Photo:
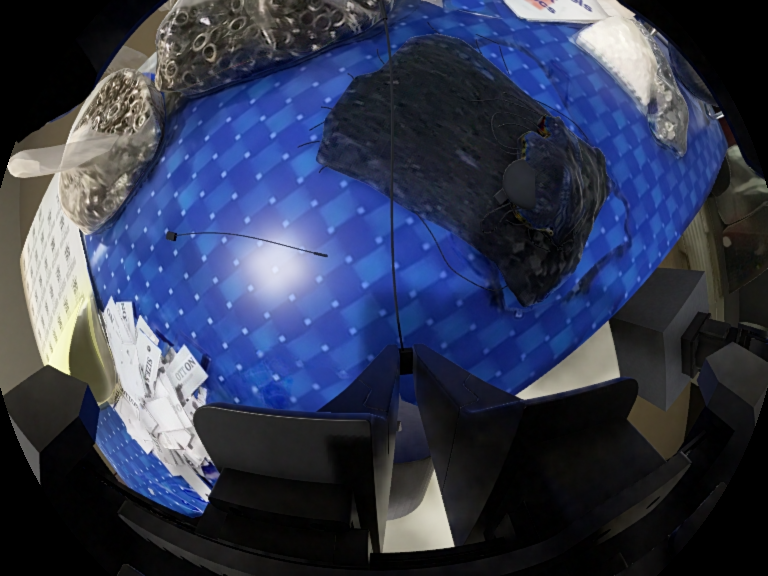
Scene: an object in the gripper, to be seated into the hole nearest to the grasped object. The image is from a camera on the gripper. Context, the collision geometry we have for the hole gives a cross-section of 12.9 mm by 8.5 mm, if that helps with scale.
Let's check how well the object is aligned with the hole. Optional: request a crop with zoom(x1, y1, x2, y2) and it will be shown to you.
zoom(300, 300, 490, 490)
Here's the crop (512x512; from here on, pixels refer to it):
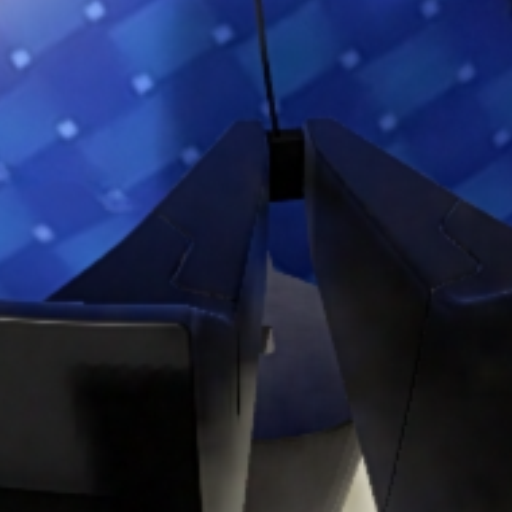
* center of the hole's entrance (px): (233, 335)

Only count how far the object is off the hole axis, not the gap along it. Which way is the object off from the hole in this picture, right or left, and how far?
Right, 3.2 mm

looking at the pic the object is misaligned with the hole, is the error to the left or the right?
to the right

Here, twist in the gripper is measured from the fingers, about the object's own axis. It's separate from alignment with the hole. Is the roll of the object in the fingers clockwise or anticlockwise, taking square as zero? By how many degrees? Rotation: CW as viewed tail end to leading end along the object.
5 deg anticlockwise

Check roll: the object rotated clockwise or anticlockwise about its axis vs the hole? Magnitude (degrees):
6 deg anticlockwise
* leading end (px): (282, 196)

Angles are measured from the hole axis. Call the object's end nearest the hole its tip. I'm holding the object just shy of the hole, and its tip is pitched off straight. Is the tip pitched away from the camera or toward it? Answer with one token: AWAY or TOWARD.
AWAY

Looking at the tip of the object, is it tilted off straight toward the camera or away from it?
Away
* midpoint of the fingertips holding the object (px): (275, 152)
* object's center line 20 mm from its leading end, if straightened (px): (306, 69)

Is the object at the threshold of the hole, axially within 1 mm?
no

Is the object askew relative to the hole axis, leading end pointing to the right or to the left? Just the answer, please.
right

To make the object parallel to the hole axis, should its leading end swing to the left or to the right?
left
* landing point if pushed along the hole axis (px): (253, 337)
